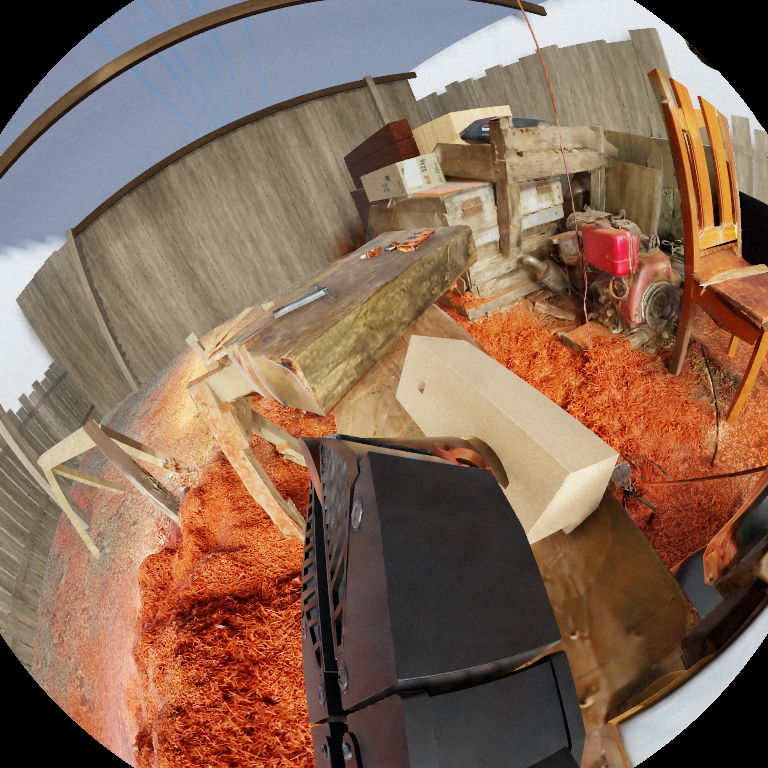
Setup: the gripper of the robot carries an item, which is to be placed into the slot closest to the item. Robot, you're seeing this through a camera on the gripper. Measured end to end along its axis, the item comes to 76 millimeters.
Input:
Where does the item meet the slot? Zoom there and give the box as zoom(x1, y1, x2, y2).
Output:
zoom(160, 260, 520, 620)
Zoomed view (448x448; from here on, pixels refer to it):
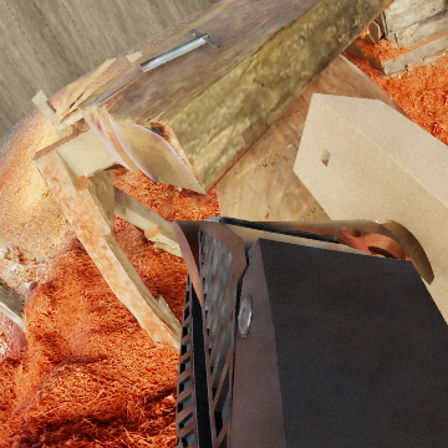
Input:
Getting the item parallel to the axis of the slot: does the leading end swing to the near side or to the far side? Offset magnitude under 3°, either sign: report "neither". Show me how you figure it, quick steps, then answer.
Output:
If it were straight, the item would be seen about 49° from end-on
It's seen about 40° from end-on
Its tail end leans 49 - 40 = 9° to the near side, so its leading end points to the far side
=> Near side
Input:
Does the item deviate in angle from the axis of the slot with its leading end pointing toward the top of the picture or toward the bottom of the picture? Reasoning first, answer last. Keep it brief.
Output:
Leading end at x=393, y=244
50 mm back along its center line: x=274, y=254
If it were straight, that would be at x=263, y=261
The difference has a component of 5.8 px toward the top of the picture
At about 3.48 px/mm, that's 5.8 / 3.48 = 1.7 mm
Its tail end leans asin(1.7 / 50) = 2° that way, so its leading end points toward the bottom of the picture
=> Down
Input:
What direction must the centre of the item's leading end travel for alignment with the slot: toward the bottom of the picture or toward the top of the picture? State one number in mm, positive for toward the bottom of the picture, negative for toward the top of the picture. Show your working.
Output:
Leading end at x=393, y=244, slot at x=405, y=242
Gap along the axis ≈ 10.8 mm
Pushed straight in, it lands at x=414, y=240
Its miss has a component of 0.6 px toward the top of the picture
Scale that way ≈ 2.63 px/mm
Offset = 0.6 / 2.63 = 0.2 mm
=> 0.2
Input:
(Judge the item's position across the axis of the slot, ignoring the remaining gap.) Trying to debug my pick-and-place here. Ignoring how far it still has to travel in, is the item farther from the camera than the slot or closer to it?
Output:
Closer
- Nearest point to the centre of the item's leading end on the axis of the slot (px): x=384, y=246
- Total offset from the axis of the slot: 5.2 mm
